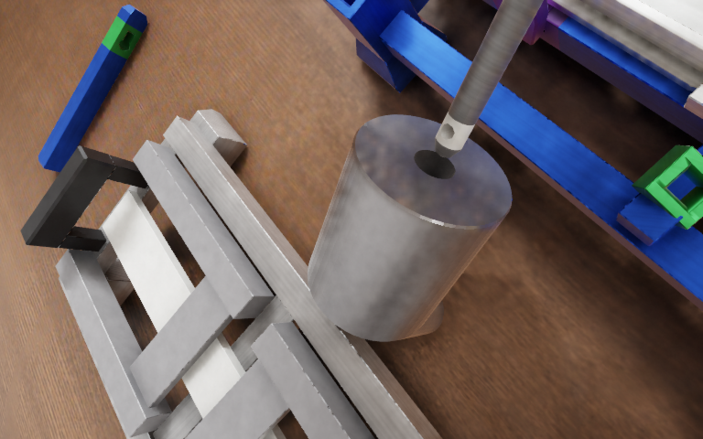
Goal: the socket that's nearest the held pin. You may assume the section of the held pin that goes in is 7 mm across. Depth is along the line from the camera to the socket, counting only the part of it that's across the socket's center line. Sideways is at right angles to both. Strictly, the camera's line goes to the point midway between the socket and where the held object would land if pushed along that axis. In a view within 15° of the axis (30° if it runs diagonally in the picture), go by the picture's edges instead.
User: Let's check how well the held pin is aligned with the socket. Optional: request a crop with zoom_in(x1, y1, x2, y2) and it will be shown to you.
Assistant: zoom_in(390, 70, 540, 220)
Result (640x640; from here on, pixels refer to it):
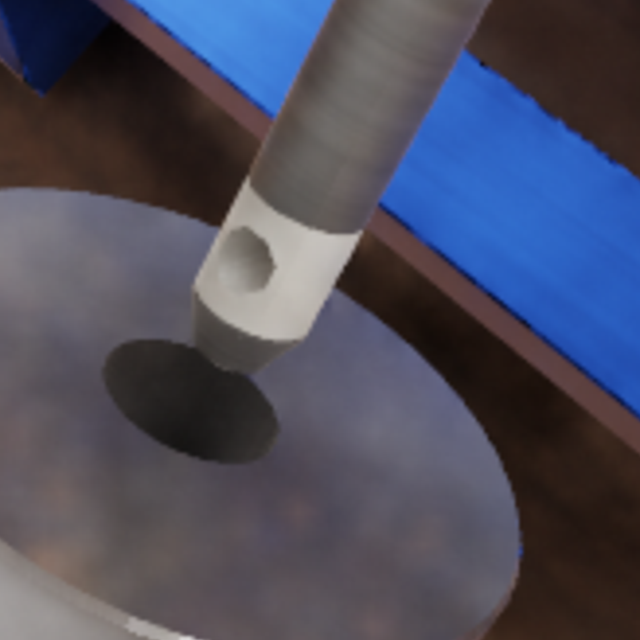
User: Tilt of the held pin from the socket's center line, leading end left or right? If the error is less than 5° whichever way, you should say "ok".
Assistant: ok
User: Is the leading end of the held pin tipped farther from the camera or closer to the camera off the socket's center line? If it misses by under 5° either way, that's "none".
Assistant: none
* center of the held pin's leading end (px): [226, 352]
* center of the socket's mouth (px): [191, 399]
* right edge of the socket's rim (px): [277, 443]
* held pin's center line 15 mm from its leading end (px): [345, 125]
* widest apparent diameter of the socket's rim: 191 px
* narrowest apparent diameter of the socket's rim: 101 px
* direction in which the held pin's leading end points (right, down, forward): [-0.29, 0.71, 0.65]
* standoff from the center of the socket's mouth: 4.1 mm
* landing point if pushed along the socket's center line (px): [197, 406]
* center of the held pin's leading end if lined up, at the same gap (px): [220, 345]
